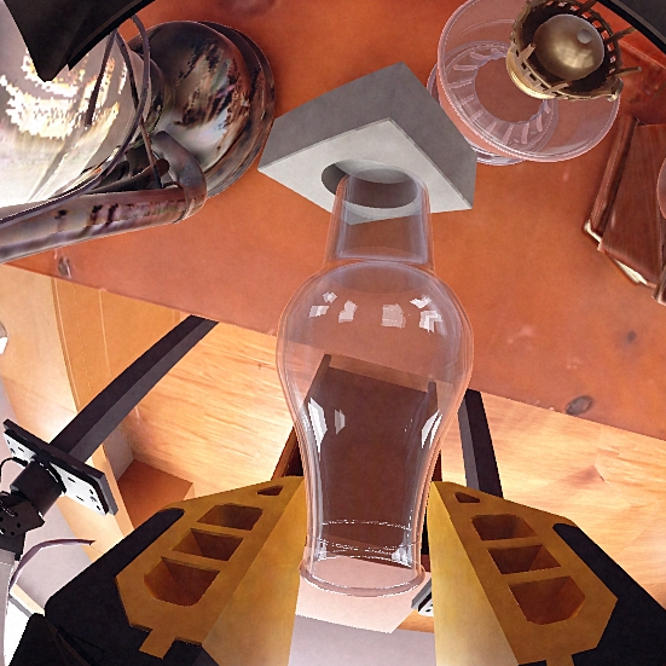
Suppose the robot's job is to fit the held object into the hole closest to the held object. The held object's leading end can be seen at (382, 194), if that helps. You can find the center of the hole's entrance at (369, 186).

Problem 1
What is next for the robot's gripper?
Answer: Tilt the held object's back end 6 degrees left and 10 degrees away from the camera, pivoting on its leading end. Move the held object 0.47 cm left and 1.19 cm away from the camera. Then guide it straight in.
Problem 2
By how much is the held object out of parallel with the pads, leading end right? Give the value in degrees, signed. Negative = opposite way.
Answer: 1
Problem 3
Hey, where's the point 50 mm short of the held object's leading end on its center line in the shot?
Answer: (374, 354)
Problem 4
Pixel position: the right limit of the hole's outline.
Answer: (417, 196)
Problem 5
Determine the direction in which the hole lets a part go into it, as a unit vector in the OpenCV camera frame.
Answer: [0.17, -0.98, 0.05]
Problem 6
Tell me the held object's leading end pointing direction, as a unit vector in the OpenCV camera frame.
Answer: [0.05, -0.98, 0.21]
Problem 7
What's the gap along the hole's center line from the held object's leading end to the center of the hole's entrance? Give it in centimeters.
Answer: 0.85 cm
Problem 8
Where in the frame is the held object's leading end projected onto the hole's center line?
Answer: (364, 207)
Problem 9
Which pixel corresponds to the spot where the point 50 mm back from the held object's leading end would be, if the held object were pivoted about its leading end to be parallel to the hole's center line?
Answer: (351, 356)
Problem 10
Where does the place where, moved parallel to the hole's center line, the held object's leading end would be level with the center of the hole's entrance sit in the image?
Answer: (387, 171)
